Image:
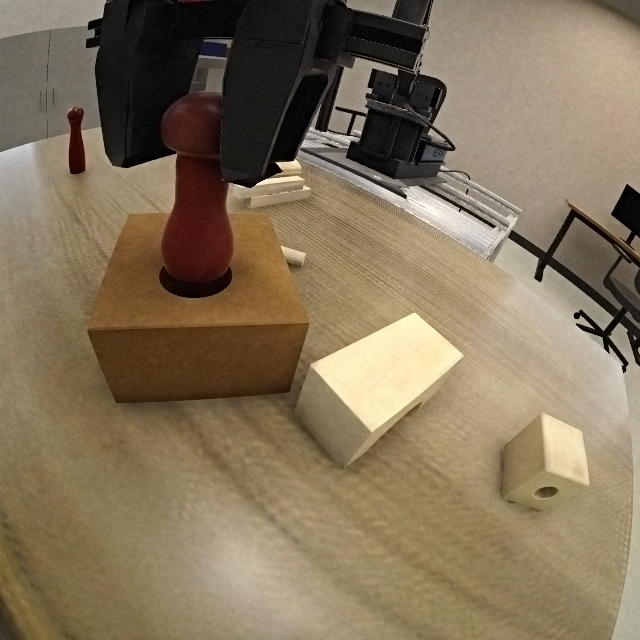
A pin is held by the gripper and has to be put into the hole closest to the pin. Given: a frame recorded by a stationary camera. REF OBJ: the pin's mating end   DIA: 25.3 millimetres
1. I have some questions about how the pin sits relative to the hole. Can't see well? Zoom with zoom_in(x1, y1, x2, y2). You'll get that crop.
zoom_in(0, 20, 320, 340)
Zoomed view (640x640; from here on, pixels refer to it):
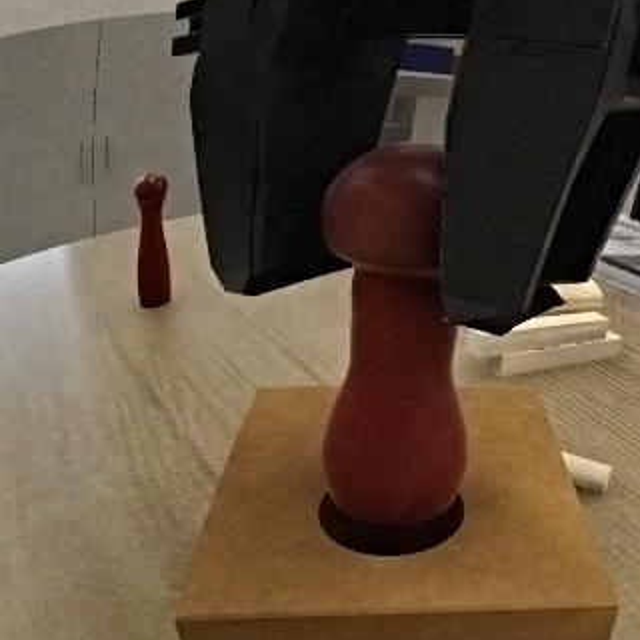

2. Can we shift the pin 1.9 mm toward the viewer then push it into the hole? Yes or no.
Yes. It's already straight, so go ahead.
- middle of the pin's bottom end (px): (393, 487)
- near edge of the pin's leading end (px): (393, 528)
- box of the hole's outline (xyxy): [318, 468, 464, 556]
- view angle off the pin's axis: 56 degrees
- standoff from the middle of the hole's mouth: 3.1 mm
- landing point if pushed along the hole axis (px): (393, 502)
